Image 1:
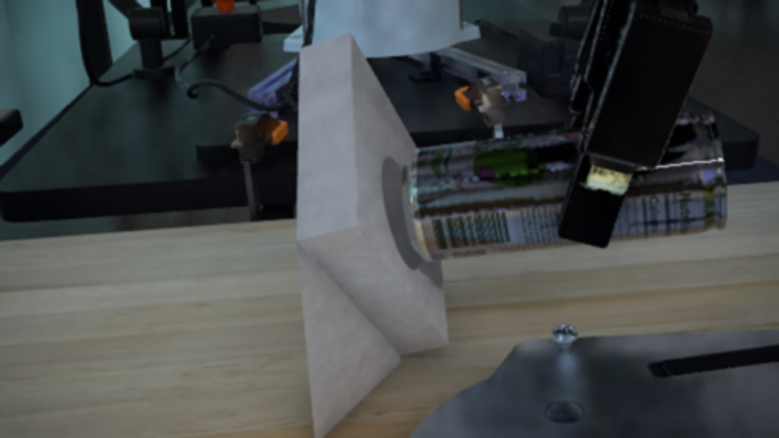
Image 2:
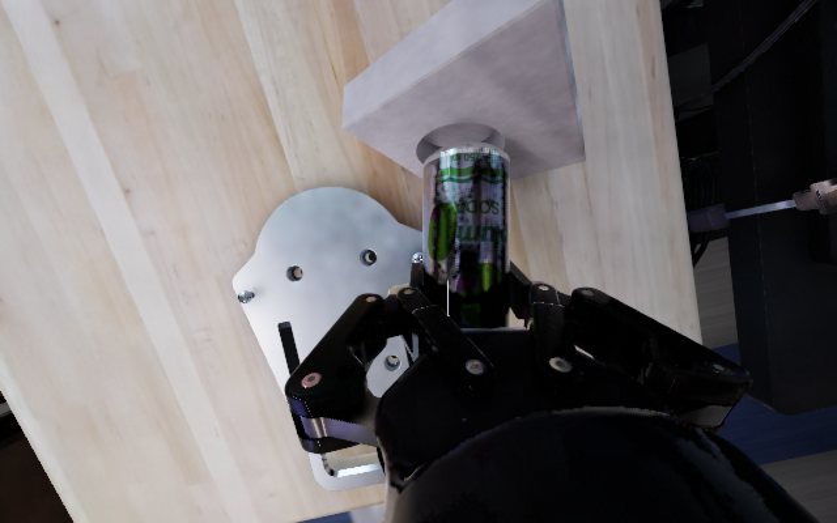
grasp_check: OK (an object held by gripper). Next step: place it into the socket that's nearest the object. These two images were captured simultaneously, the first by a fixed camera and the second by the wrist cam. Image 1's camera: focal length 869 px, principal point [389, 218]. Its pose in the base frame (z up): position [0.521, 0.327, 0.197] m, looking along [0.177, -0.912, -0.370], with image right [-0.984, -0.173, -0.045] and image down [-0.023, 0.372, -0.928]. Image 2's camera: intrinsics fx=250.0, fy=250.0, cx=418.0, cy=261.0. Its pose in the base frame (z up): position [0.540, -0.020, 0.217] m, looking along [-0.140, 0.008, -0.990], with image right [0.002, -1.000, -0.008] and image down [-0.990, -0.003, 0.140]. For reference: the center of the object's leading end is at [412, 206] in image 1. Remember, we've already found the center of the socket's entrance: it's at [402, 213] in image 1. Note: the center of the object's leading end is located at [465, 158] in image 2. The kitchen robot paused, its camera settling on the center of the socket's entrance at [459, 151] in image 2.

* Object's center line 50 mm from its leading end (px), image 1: [519, 194]
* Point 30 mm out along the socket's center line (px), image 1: [464, 198]
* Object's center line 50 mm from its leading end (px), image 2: [464, 237]
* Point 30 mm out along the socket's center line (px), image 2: [459, 197]
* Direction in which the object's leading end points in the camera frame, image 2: [0.00, -1.00, 0.00]
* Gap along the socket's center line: 5 mm
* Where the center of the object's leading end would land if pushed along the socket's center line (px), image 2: [465, 151]
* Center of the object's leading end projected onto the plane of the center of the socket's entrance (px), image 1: [403, 209]

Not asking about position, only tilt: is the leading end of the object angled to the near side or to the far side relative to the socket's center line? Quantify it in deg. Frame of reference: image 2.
Near side, 7°

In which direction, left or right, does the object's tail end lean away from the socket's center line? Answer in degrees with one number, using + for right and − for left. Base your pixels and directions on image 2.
-1

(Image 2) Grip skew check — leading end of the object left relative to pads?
No

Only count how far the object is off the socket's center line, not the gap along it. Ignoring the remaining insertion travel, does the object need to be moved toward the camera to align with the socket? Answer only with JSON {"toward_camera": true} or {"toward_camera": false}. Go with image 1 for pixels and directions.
{"toward_camera": true}

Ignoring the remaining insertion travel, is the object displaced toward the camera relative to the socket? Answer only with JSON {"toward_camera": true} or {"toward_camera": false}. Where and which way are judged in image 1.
{"toward_camera": false}

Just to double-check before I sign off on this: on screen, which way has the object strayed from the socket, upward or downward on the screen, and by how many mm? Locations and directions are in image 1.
Upward, 2 mm
